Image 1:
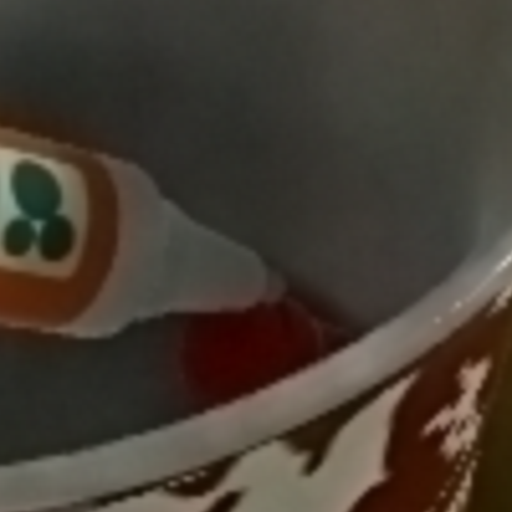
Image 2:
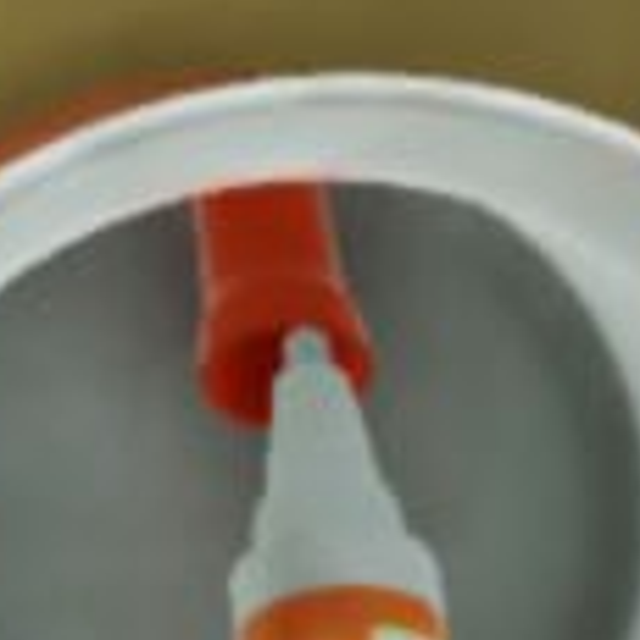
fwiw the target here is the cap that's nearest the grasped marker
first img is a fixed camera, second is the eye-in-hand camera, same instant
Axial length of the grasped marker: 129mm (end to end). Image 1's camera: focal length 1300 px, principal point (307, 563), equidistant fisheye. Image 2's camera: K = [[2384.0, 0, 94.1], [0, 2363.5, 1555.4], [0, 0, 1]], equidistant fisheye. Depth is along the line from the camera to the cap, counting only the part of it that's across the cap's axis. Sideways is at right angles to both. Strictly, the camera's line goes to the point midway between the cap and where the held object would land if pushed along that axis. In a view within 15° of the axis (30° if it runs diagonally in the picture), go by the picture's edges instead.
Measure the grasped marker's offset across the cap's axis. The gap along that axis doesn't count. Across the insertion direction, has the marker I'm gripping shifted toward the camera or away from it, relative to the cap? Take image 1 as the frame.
It has shifted toward the camera.

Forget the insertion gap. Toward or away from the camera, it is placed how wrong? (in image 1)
Too much toward the camera

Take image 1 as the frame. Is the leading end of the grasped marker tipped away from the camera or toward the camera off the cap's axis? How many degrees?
Toward, 4°

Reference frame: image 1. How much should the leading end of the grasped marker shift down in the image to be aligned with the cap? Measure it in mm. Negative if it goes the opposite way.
7.5

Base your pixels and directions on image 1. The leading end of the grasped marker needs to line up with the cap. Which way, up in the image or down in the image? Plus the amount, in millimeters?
Down, 7.5 mm

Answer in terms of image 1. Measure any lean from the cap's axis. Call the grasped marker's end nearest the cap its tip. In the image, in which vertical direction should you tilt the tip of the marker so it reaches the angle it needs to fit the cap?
Down

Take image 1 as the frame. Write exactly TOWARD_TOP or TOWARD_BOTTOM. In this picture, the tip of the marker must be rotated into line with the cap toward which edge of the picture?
TOWARD_BOTTOM

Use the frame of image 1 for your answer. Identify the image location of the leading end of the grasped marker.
(275, 288)

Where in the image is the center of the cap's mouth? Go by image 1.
(235, 347)

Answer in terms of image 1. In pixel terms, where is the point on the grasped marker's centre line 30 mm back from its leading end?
(59, 239)

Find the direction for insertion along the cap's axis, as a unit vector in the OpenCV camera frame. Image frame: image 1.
[0.55, 0.06, 0.84]

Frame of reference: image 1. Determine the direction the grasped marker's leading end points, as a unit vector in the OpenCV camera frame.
[0.62, -0.01, 0.78]

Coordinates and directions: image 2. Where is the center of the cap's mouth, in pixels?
(287, 375)

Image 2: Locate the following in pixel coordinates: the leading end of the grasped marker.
(305, 335)

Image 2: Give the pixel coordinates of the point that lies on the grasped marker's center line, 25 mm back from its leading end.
(334, 579)

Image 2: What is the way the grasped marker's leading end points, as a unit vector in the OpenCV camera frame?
[-0.06, -0.99, 0.12]

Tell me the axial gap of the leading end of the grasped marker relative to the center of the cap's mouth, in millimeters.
3.2 mm

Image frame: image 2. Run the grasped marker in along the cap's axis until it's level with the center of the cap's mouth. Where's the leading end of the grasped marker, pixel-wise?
(300, 308)

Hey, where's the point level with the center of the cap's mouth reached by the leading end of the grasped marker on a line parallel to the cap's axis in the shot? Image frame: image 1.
(292, 294)
